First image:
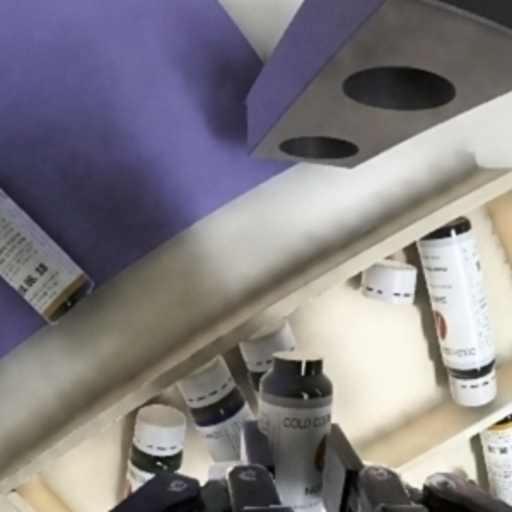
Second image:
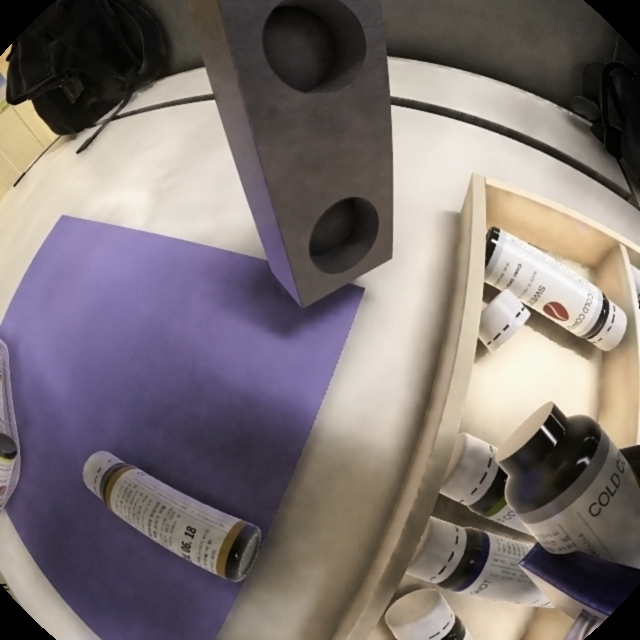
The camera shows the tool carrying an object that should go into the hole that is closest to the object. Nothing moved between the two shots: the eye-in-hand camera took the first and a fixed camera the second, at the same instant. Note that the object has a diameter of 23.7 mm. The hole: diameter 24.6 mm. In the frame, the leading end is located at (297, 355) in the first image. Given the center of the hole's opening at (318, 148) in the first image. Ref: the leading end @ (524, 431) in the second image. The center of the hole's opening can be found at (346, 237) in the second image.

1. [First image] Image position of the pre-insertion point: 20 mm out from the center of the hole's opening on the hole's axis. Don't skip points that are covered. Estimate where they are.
(319, 209)
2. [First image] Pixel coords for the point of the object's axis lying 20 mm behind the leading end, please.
(295, 416)
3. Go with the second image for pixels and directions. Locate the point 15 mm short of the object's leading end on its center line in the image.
(566, 480)
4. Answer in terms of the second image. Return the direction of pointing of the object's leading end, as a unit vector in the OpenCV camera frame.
[-0.56, -0.64, 0.53]
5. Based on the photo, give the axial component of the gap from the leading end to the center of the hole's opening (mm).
65.8
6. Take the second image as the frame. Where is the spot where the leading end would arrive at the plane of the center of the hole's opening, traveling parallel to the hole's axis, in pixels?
(335, 254)
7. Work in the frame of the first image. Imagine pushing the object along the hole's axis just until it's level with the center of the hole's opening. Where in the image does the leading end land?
(301, 150)
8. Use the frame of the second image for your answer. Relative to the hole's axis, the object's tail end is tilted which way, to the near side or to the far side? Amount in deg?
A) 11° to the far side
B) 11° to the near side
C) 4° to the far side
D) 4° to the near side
C
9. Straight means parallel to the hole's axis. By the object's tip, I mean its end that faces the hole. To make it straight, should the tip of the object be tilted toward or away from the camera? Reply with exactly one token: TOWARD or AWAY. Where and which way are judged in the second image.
AWAY
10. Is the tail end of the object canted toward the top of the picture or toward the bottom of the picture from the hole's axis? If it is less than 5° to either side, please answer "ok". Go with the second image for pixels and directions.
ok
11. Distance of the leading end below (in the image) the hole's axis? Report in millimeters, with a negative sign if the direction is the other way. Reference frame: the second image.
5.8
